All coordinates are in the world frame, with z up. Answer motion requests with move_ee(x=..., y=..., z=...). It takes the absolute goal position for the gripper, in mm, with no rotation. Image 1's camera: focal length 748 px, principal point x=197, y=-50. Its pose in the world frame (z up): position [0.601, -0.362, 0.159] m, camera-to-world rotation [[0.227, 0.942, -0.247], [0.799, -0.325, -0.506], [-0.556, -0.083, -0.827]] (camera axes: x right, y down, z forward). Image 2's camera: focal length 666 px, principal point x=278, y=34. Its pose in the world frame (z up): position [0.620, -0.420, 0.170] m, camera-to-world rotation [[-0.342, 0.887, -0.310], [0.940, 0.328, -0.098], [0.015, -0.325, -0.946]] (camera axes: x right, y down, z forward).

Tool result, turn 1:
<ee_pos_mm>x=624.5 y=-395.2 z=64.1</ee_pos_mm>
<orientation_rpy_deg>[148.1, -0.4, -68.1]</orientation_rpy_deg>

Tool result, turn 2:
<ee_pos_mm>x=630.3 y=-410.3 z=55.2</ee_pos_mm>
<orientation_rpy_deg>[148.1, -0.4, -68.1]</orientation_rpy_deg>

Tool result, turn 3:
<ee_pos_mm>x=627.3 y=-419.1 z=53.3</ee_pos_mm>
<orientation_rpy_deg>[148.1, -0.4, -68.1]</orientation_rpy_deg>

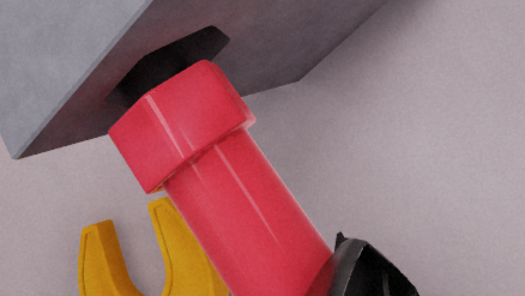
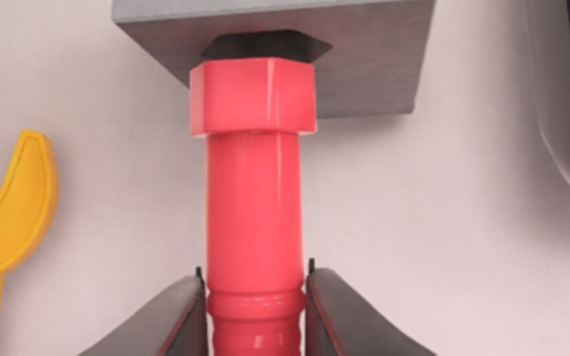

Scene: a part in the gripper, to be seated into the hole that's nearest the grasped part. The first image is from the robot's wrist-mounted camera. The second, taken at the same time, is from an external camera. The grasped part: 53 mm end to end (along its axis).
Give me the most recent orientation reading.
[148.1, -0.4, -68.1]
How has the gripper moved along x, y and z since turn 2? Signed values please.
x=-3.0 y=-8.8 z=-1.9
